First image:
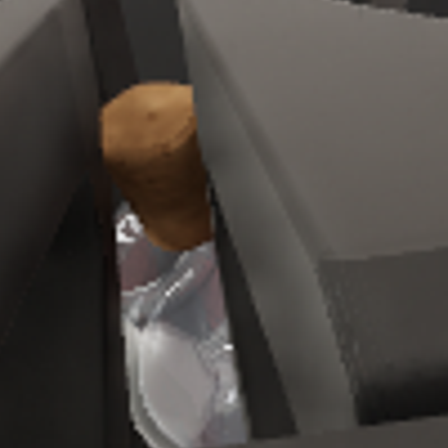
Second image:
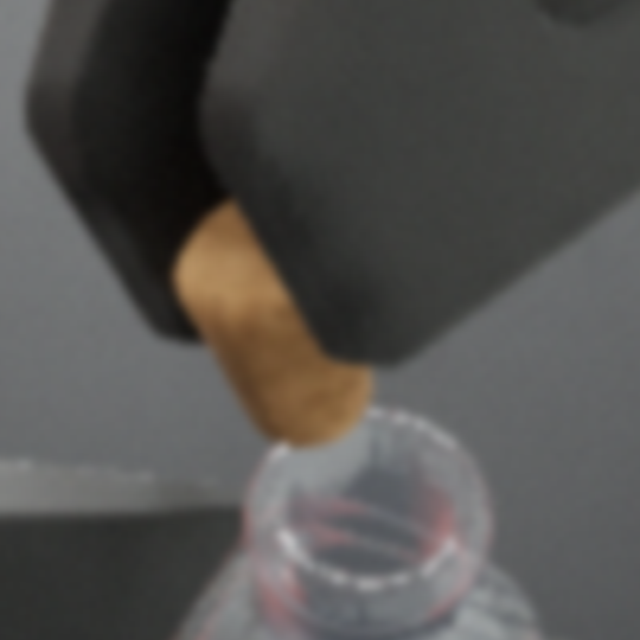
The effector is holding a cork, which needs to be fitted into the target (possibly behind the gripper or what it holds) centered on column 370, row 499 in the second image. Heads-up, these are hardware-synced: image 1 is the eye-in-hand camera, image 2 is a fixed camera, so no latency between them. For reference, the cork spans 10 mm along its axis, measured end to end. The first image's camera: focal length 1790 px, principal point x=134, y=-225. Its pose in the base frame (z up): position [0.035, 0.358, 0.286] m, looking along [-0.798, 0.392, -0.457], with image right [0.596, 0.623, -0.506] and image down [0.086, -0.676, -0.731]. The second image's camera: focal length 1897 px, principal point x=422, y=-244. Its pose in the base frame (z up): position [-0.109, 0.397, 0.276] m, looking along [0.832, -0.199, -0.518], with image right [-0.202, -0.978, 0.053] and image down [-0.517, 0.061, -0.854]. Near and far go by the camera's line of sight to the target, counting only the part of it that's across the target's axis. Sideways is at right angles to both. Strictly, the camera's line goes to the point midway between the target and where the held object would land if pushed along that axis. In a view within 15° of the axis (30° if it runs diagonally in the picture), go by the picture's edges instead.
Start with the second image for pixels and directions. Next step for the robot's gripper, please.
Swing the cork's top 12.3 degrees right and 3.5 degrees toward the camera, pivoting on its lower end. Move the cork 0.003 m right and 0.004 m toward the camera. Then slide it straight in.
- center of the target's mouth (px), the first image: x=144, y=244
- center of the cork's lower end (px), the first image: x=190, y=229
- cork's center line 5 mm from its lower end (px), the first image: x=167, y=173
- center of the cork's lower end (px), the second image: x=312, y=409
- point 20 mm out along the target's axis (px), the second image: x=391, y=143
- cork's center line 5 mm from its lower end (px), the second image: x=290, y=325
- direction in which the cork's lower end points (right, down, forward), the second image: [0.16, 0.87, 0.46]
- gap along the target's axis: 0.001 m
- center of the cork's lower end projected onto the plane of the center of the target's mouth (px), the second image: x=311, y=427
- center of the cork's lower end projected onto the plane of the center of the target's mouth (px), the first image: x=198, y=240
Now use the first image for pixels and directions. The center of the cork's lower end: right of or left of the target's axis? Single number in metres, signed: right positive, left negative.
+0.003
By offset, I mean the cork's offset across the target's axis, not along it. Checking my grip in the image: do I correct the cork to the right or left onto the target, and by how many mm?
Left, 3 mm
